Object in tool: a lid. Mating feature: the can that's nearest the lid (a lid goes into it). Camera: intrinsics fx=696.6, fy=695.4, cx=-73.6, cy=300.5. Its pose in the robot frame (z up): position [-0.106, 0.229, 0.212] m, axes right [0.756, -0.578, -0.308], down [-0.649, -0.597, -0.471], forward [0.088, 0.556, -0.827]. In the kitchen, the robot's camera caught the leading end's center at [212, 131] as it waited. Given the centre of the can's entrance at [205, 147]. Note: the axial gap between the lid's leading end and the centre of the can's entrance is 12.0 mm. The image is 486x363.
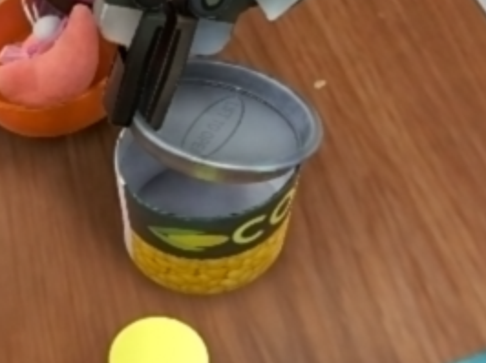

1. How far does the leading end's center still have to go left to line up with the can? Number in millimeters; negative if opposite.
+2.1
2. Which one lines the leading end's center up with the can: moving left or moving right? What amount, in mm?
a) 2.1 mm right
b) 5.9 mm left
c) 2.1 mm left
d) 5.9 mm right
c
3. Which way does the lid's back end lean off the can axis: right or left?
Right
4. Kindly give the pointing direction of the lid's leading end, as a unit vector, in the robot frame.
[-0.39, 0.03, -0.92]
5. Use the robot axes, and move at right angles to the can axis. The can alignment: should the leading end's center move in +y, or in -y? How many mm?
+y, 3.3 mm
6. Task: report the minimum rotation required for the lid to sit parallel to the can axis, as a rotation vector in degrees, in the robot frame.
[-2, -23, 0]
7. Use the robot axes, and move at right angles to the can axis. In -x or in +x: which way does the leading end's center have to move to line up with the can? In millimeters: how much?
+x, 0.6 mm
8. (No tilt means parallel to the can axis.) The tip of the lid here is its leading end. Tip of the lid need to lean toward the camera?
No
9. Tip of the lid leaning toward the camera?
Yes
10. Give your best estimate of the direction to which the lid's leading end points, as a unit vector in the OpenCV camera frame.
[-0.03, 0.67, 0.74]
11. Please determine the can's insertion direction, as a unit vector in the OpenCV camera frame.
[0.31, 0.47, 0.83]
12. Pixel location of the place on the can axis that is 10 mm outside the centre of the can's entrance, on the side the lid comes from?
[206, 129]
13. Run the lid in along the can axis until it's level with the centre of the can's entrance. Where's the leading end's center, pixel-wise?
[211, 153]
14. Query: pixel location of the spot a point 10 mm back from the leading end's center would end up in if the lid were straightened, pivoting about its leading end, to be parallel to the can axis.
[213, 111]
